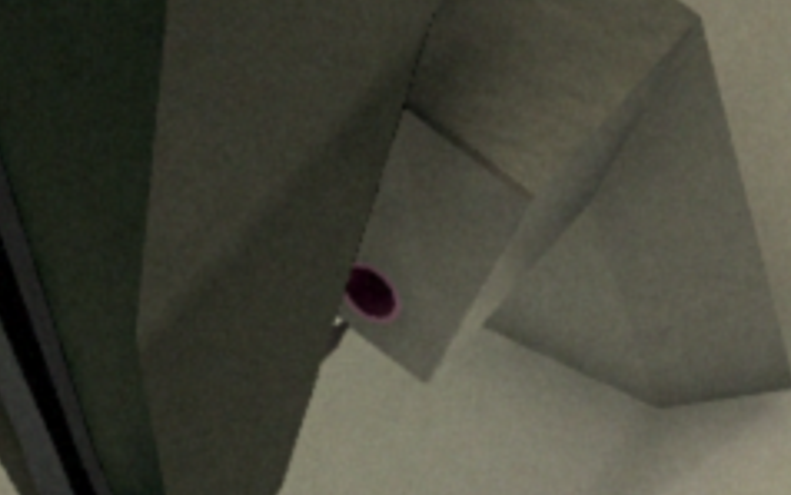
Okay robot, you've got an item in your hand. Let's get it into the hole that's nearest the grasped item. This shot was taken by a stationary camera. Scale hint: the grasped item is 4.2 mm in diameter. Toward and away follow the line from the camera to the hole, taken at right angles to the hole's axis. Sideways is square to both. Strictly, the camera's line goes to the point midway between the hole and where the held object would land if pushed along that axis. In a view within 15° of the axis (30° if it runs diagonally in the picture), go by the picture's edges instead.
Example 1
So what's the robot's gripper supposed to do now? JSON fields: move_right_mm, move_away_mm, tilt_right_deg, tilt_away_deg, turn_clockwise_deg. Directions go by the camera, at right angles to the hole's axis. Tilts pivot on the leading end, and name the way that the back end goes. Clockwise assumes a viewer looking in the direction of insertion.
{"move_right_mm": -0.4, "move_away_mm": 6.5, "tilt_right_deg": 2, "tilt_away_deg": -1, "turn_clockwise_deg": 0}
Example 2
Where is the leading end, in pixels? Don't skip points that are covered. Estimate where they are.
[345, 324]
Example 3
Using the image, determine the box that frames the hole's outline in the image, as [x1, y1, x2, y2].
[343, 267, 395, 317]
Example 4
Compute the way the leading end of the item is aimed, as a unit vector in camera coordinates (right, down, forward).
[0.49, -0.63, 0.60]
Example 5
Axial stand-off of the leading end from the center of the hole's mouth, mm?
10 mm
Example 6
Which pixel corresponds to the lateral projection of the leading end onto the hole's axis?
[307, 357]
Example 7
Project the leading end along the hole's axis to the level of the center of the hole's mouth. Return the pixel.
[408, 258]
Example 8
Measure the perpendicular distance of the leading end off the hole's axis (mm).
7 mm
